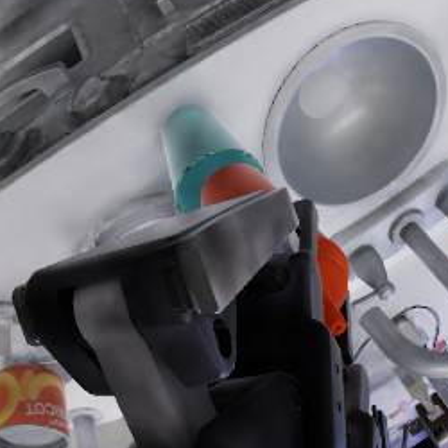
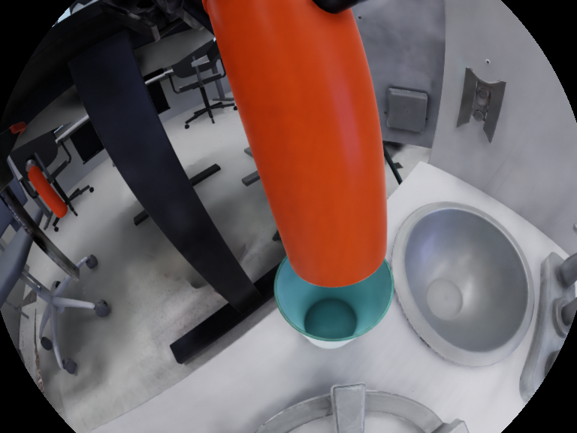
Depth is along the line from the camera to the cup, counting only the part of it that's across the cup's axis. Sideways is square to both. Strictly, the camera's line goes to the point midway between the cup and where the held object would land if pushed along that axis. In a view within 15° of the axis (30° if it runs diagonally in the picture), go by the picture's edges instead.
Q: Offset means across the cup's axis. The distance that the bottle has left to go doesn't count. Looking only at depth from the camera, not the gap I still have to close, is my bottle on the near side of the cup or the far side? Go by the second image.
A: It's on the far side.
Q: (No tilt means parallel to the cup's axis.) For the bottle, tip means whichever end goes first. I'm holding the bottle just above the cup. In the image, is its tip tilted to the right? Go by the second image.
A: Yes
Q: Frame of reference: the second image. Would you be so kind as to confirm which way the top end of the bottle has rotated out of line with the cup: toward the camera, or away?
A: Away
